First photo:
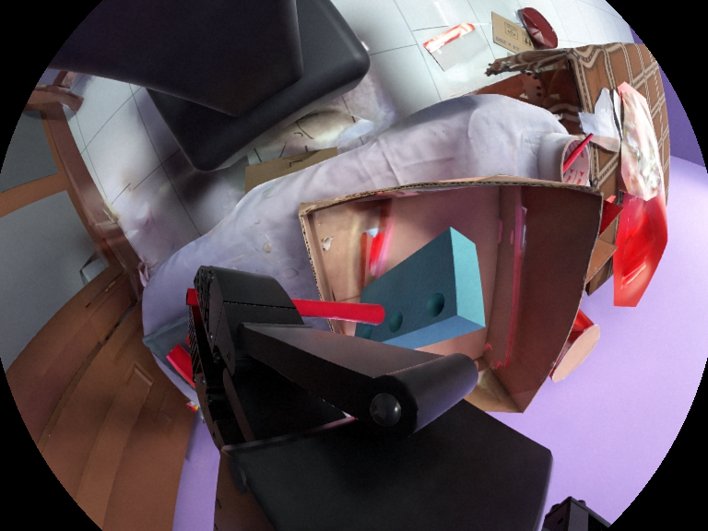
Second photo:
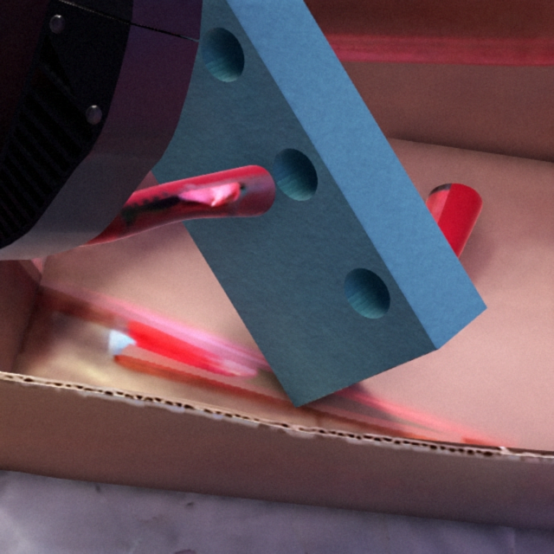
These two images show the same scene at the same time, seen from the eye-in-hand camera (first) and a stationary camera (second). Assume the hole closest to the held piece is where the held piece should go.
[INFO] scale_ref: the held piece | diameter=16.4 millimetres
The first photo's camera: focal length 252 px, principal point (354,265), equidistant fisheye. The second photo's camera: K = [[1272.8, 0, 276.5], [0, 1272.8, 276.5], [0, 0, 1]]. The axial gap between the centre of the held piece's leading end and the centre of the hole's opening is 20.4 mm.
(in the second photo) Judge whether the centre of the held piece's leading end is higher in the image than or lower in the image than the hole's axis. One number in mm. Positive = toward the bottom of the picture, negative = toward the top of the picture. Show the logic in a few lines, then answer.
Leading end at (253,191), hole at (295,174)
Gap along the axis ≈ 20.4 mm
Pushed straight in, it lands at (292,168)
Its miss has a component of 6.5 px toward the top of the picture
Scale that way ≈ 3.07 px/mm
Offset = 6.5 / 3.07 = 2.1 mm
Answer: -2.1
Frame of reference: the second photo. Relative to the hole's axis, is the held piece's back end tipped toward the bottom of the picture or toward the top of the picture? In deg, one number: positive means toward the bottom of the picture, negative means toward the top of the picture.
-11
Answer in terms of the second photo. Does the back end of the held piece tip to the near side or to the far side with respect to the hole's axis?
near side
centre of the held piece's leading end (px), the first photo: (377,314)
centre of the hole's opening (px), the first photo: (395,322)
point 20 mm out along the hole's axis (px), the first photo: (376,314)
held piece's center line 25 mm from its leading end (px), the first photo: (352,313)
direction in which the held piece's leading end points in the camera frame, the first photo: [0.76, 0.17, 0.62]
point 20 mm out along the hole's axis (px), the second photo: (257,196)
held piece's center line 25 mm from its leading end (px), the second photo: (213,196)
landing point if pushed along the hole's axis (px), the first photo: (397,322)
